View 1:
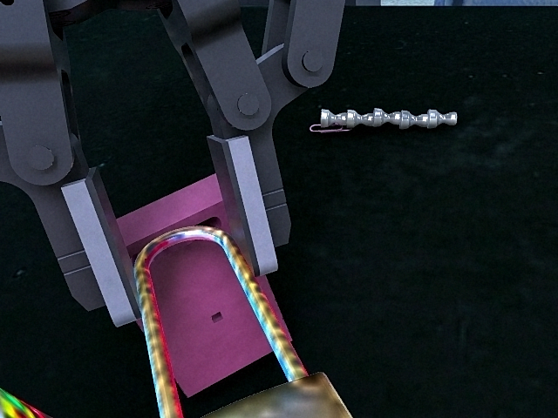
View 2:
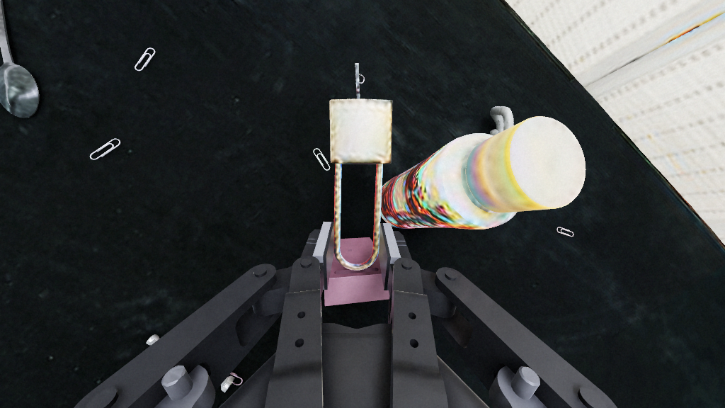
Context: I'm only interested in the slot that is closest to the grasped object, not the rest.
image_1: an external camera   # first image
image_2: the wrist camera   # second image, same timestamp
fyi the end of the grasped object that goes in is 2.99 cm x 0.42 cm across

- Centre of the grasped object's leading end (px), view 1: (175, 232)
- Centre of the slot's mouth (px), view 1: (177, 241)
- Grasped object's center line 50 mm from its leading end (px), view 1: (222, 343)
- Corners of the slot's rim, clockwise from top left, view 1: (127, 257), (218, 214), (223, 227), (135, 270)
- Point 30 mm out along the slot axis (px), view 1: (199, 295)
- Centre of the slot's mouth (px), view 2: (356, 270)
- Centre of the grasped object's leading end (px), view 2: (356, 270)
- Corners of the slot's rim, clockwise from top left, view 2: (333, 270), (377, 267), (379, 271), (334, 274)
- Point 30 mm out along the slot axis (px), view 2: (356, 229)
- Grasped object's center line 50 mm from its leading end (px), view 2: (356, 195)
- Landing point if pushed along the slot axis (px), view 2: (356, 274)
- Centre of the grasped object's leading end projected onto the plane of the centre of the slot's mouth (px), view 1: (173, 227)

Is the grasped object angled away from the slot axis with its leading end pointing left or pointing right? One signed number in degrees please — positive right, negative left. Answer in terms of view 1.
0

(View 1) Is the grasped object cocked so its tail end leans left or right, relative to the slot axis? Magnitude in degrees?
0 degrees

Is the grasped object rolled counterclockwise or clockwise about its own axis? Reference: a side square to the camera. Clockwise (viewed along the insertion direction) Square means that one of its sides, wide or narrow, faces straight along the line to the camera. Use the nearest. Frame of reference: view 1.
Clockwise

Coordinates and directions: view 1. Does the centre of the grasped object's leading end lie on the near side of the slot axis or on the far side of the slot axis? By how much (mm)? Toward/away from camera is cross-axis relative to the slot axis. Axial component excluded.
Near side, 5.4 mm

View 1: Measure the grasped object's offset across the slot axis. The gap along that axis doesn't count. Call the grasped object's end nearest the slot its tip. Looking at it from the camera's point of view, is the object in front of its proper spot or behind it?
front

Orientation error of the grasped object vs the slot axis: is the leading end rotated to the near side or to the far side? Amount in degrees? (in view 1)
Near side, 2 degrees

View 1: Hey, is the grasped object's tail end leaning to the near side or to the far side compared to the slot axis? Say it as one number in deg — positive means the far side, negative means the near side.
2

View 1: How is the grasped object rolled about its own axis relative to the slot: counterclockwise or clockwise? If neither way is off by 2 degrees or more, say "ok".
Clockwise

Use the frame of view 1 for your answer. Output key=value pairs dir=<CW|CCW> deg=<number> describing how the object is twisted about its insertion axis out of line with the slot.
dir=CW deg=10
